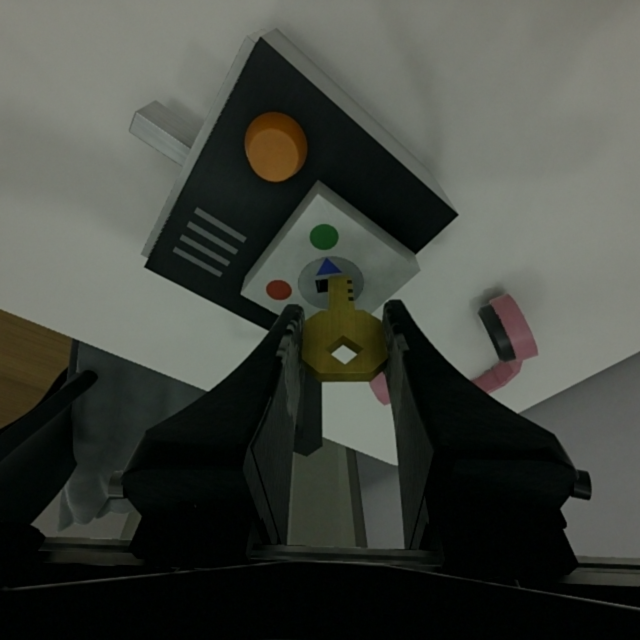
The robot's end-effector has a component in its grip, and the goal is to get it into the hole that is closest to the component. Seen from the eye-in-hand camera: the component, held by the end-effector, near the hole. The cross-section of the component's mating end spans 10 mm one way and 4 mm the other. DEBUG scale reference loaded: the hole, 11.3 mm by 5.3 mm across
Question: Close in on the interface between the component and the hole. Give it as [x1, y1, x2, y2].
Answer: [270, 210, 410, 350]
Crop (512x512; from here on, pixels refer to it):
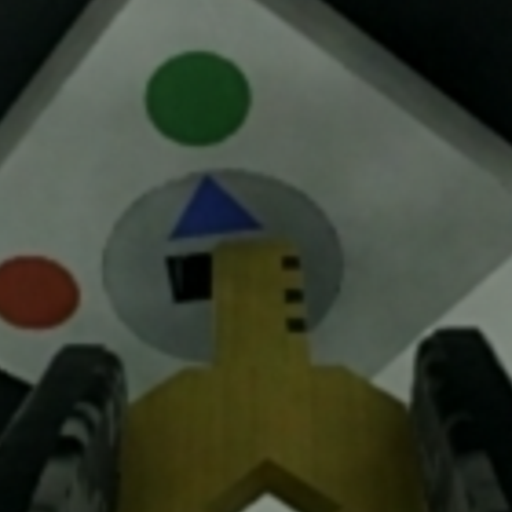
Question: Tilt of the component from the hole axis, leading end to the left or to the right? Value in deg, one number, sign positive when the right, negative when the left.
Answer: 0
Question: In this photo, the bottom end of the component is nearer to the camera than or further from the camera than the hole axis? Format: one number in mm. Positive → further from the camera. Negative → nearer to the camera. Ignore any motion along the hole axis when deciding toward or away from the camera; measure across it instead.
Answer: -7.9
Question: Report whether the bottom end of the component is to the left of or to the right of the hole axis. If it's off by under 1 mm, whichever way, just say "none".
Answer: Right
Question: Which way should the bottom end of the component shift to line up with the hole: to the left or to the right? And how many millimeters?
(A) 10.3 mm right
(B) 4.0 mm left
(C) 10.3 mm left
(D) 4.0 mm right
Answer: B
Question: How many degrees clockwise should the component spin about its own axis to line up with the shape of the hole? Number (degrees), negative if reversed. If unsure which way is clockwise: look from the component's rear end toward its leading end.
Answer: -7
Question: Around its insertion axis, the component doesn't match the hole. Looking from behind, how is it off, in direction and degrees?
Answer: Clockwise by 7°
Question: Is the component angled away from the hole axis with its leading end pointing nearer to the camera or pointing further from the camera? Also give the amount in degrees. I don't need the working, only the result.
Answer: 1° nearer
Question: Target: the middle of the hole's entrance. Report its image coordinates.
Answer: (222, 274)
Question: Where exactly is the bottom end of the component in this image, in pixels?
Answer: (254, 245)
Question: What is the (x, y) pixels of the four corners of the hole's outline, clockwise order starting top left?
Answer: (170, 260), (268, 248), (273, 287), (178, 299)
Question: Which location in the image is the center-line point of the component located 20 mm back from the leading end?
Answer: (260, 356)
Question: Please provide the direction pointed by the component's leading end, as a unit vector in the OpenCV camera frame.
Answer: [0.01, -0.68, 0.74]
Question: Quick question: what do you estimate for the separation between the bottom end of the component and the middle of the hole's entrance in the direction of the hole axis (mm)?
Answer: 5.4
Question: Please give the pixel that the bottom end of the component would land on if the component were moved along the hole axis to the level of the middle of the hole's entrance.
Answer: (252, 219)
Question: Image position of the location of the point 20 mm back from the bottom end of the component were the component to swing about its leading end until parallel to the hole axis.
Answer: (262, 355)
